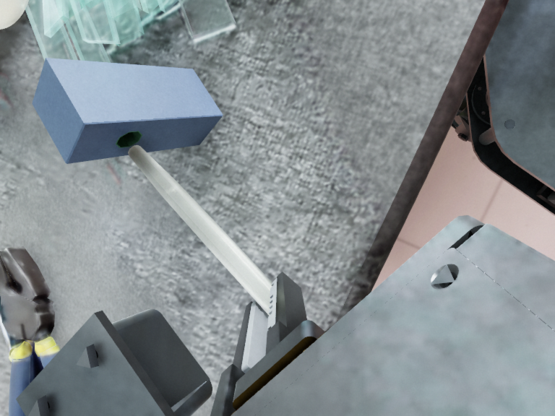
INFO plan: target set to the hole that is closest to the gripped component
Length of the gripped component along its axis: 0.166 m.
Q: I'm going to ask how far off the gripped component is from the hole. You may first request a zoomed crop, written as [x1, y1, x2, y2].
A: [90, 100, 190, 200]
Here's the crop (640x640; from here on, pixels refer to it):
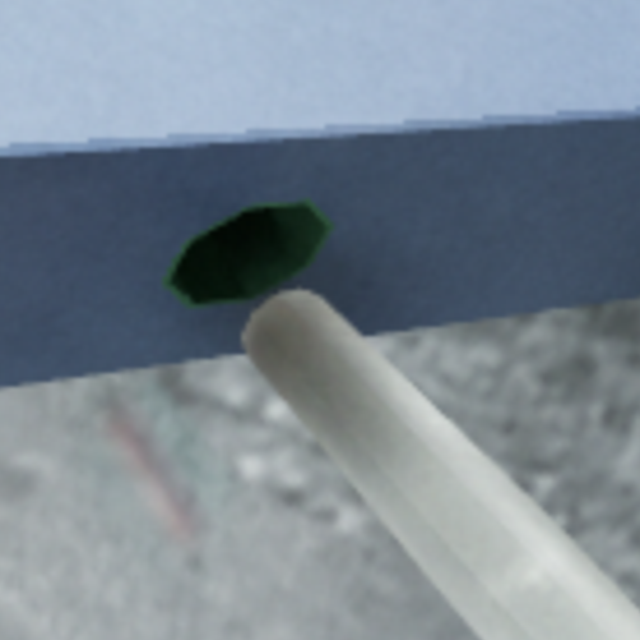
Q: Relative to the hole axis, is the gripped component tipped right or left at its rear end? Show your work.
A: Leading end at (276, 318)
20 mm back along its center line: (448, 503)
If it were straight, that would be at (407, 534)
The difference has a component of 50.8 px right
At about 13.92 px/mm, that's 50.8 / 13.92 = 3.6 mm
Its rear end leans asin(3.6 / 20) = 10° that way, so its leading end points left
Answer: right
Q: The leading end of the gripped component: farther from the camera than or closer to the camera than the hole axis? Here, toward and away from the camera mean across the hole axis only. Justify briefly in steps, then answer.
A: Leading end at (276, 318), hole at (249, 254)
Gap along the axis ≈ 1.1 mm
Pushed straight in, it lands at (269, 306)
Its miss has a component of 55.8 px farther from the camera
Scale that way ≈ 6.63 px/mm
Offset = 55.8 / 6.63 = 8.4 mm
Answer: farther
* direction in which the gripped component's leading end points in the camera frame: [-0.69, -0.71, 0.14]
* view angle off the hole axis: 62°
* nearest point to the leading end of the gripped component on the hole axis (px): (256, 266)
